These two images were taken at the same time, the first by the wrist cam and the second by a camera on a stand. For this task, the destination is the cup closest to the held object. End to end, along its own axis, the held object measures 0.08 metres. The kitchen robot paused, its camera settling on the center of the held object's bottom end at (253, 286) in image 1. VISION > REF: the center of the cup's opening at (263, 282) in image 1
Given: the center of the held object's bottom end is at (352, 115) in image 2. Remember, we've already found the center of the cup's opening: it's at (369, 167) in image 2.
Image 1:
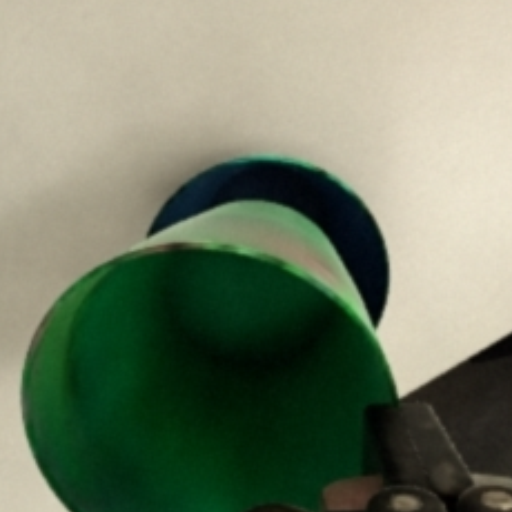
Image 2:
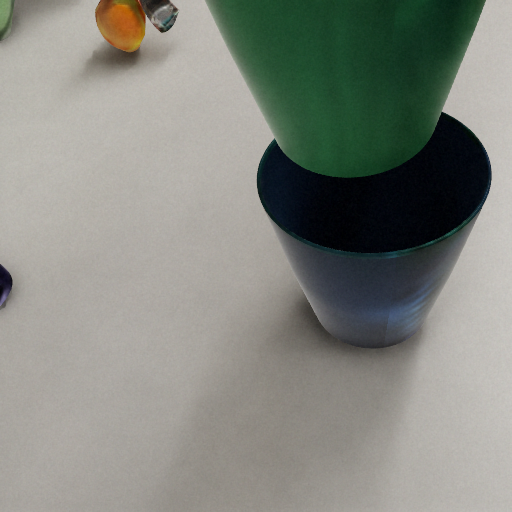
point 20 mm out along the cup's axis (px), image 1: (262, 301)
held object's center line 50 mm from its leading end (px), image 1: (229, 362)
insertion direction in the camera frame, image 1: [0.07, -0.32, 0.95]
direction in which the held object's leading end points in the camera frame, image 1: [0.16, -0.38, 0.91]
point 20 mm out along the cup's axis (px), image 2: (369, 119)
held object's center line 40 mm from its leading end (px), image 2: (348, 1)
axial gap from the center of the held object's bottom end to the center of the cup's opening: 20.9 mm
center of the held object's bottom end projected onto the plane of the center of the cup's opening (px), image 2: (353, 164)
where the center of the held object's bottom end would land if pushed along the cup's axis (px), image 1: (255, 267)
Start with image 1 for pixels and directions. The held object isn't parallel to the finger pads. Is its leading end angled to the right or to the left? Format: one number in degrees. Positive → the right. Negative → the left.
8
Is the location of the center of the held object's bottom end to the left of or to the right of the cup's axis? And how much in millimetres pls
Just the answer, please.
left, 2.8 mm
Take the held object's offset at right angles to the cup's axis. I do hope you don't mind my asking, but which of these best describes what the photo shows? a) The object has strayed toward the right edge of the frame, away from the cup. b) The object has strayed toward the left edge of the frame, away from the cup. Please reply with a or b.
b
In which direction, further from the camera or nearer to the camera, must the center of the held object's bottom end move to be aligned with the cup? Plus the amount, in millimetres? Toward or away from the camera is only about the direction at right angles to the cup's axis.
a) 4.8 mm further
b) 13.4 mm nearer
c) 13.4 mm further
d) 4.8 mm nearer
a
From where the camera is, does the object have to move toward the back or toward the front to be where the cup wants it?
back
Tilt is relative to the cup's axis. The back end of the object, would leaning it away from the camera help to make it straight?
No
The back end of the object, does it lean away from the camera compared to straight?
Yes
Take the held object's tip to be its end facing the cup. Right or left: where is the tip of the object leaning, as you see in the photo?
right
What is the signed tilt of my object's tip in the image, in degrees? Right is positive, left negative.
5°
